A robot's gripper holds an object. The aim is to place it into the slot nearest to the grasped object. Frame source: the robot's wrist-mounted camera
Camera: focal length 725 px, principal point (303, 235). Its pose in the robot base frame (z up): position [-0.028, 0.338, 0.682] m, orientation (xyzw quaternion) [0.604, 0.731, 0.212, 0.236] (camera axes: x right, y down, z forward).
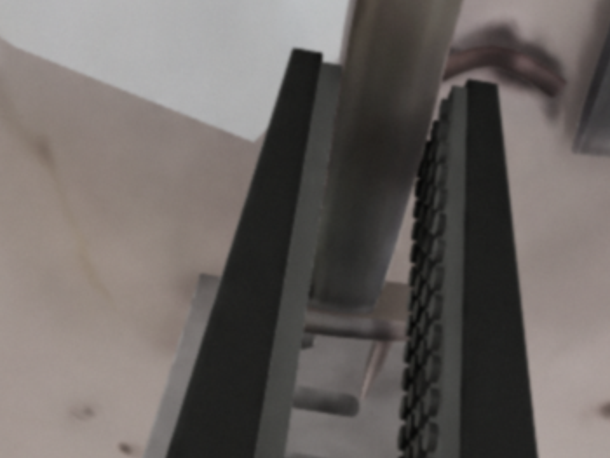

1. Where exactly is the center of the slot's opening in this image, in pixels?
(295, 397)
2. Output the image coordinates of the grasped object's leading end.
(310, 390)
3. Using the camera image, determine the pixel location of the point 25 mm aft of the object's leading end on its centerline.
(326, 319)
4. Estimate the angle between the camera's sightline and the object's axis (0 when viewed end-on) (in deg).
35
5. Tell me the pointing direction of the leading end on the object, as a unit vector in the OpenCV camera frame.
[-0.13, 0.72, 0.68]
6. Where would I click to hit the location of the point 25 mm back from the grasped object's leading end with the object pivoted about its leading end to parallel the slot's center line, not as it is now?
(329, 311)
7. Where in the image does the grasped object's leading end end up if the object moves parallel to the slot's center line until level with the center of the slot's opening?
(307, 398)
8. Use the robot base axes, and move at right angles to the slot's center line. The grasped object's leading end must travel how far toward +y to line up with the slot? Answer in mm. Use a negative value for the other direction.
-2.9
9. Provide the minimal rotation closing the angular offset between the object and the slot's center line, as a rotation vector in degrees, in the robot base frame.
[0, -6, -1]
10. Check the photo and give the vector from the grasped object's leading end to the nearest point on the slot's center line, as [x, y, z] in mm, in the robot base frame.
[0.0, -2.9, 0.1]
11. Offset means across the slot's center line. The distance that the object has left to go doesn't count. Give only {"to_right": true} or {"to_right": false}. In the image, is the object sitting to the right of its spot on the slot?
{"to_right": true}
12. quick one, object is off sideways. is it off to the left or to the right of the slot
to the right
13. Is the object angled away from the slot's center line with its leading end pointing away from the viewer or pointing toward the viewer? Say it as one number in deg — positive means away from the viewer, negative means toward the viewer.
6
